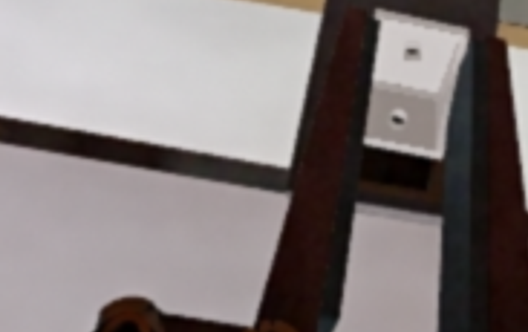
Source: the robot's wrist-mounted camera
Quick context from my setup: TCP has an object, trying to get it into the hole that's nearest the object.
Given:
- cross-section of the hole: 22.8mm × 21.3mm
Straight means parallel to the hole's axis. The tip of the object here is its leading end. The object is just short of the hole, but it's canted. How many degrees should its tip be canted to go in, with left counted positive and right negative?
-9°

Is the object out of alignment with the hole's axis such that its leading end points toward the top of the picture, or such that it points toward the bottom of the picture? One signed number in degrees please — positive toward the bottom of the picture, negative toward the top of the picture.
24

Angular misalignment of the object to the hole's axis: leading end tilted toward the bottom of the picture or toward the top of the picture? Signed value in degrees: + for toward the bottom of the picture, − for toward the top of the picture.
24

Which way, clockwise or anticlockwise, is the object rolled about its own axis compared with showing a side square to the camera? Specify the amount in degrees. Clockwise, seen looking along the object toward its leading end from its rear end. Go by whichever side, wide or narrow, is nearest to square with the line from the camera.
12° anticlockwise

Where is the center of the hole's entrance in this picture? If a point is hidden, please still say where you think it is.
[395, 144]

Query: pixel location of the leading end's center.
[397, 115]

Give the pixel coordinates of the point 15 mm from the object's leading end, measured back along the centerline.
[413, 72]

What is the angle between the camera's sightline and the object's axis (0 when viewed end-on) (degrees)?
41

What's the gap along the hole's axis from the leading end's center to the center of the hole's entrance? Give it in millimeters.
Hard to tell when looking along the axis: probably 26 to 45 mm. A look from the side would help.

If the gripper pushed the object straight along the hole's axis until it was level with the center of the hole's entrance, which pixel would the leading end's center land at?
[388, 143]

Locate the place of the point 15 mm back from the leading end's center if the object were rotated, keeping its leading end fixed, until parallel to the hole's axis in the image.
[403, 97]
